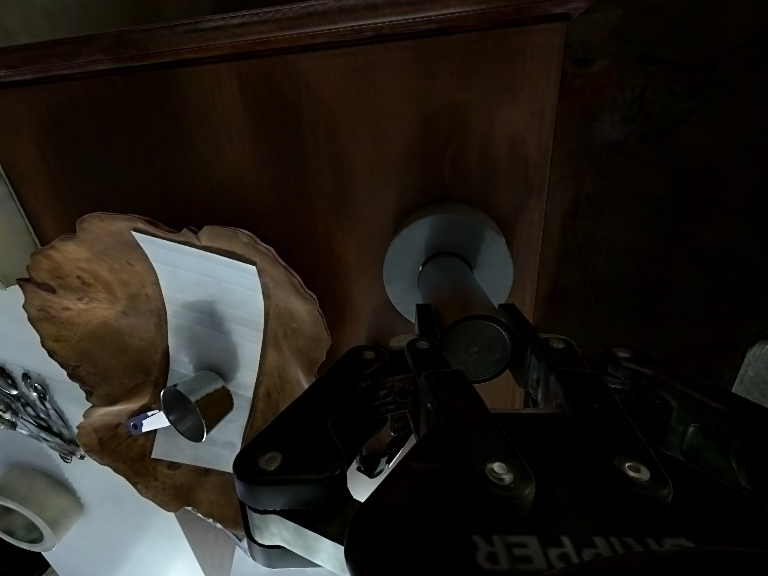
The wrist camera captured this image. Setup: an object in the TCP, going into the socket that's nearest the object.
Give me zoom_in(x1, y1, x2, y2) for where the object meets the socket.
zoom_in(340, 220, 510, 390)
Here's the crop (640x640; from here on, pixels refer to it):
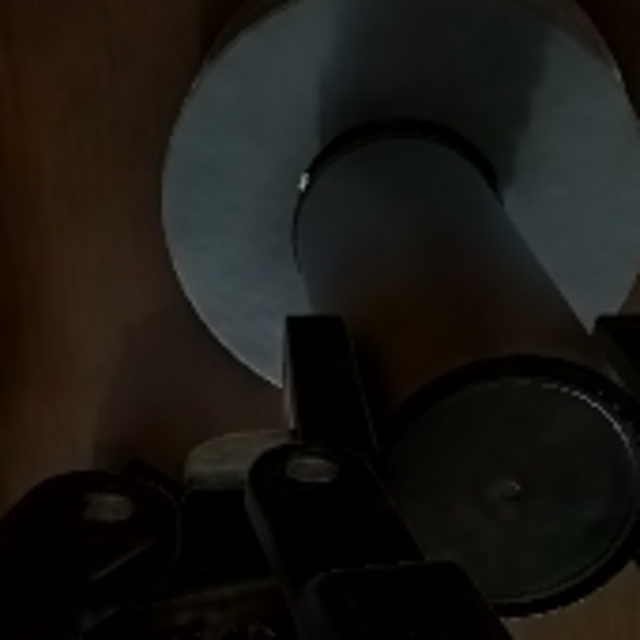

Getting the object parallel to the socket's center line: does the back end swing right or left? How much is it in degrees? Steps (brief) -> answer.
Leading end at (394, 229)
50 mm back along its center line: (455, 368)
If it were straight, that would be at (386, 391)
The difference has a component of 68.1 px right
At about 8.05 px/mm, that's 68.1 / 8.05 = 8.5 mm
Its back end leans asin(8.5 / 50) = 10° that way, so its leading end points left
=> Left, 10°

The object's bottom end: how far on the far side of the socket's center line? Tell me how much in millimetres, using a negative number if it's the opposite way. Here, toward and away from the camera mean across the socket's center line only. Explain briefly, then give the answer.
Leading end at (394, 229), socket at (399, 214)
Gap along the axis ≈ 5.8 mm
Pushed straight in, it lands at (395, 215)
Its miss has a component of 1.0 px away from the camera
Scale that way ≈ 5.6 px/mm
Offset = 1.0 / 5.6 = 0.2 mm
=> 0.2

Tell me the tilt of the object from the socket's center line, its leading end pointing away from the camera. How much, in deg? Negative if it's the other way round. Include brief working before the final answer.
Leading end at (394, 229)
50 mm back along its center line: (455, 368)
If it were straight, that would be at (386, 391)
The difference has a component of 24.3 px toward the camera
At about 6.84 px/mm, that's 24.3 / 6.84 = 3.6 mm
Its back end leans asin(3.6 / 50) = 4° that way, so its leading end points away from the camera
=> 4

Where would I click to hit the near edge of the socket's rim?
(403, 117)

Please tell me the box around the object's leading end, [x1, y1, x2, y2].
[291, 130, 497, 323]

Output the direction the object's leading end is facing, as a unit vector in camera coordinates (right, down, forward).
[0.00, -0.37, 0.93]
